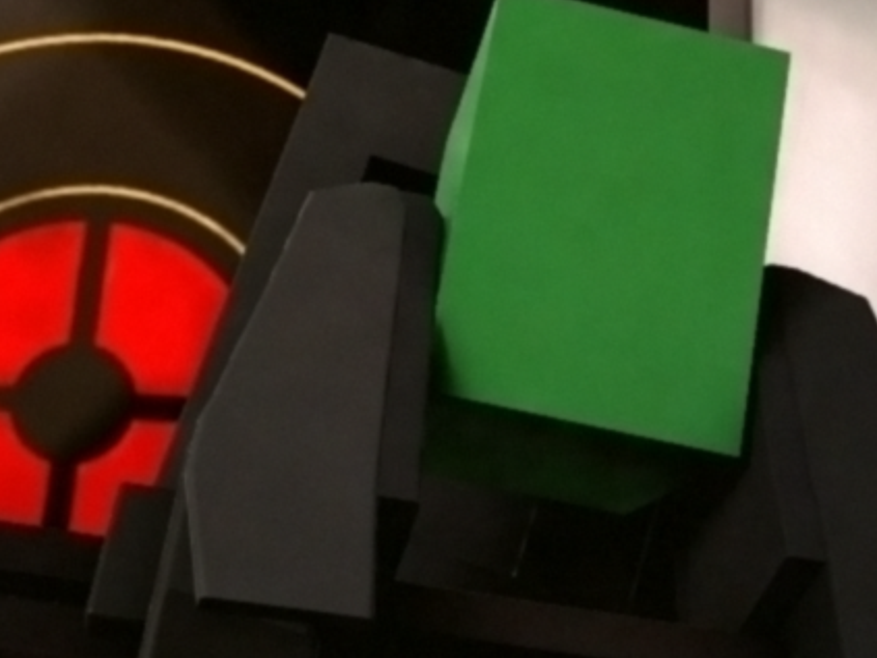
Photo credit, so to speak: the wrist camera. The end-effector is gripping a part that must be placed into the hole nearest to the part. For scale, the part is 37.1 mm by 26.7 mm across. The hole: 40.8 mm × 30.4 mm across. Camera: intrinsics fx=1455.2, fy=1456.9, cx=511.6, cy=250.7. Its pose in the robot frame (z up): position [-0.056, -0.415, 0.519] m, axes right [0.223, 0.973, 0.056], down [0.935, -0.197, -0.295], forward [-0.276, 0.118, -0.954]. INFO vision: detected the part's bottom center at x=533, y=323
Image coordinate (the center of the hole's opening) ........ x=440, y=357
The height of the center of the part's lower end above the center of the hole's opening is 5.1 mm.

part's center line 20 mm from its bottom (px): x=571, y=272
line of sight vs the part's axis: 17.8 deg
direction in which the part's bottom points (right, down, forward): [-0.17, 0.29, 0.94]
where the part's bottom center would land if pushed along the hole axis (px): x=530, y=334
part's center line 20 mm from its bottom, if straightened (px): x=548, y=271
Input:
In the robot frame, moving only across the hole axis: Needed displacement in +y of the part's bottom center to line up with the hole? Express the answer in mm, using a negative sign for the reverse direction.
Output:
-10.5
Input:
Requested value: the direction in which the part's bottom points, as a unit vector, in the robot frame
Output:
[-0.02, -0.11, -0.99]
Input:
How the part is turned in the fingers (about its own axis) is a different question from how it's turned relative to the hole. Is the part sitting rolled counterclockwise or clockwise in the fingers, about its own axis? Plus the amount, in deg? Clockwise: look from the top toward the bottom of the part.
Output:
2.6 deg clockwise
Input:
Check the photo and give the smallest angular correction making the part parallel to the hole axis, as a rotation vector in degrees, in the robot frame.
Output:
[6, -1, 0]
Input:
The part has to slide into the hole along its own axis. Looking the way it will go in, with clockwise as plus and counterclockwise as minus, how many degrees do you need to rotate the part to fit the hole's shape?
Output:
+7.1°
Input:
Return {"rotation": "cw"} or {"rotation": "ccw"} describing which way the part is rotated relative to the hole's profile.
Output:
{"rotation": "ccw"}
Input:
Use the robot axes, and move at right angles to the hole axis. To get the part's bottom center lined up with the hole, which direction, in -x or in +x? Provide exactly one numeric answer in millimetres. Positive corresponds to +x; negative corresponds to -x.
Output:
0.4
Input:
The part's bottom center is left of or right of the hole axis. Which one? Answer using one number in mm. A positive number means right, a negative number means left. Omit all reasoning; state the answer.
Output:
10.1
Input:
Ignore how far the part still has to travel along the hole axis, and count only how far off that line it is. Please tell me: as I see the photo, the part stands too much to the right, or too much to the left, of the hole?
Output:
Too much to the right
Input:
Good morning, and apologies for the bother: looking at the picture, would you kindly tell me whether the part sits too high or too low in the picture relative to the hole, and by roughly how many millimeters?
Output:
Too high, by 2.8 mm
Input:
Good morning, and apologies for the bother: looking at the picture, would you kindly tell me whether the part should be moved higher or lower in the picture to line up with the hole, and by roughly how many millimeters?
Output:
Lower, by 2.8 mm
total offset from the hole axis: 10.5 mm
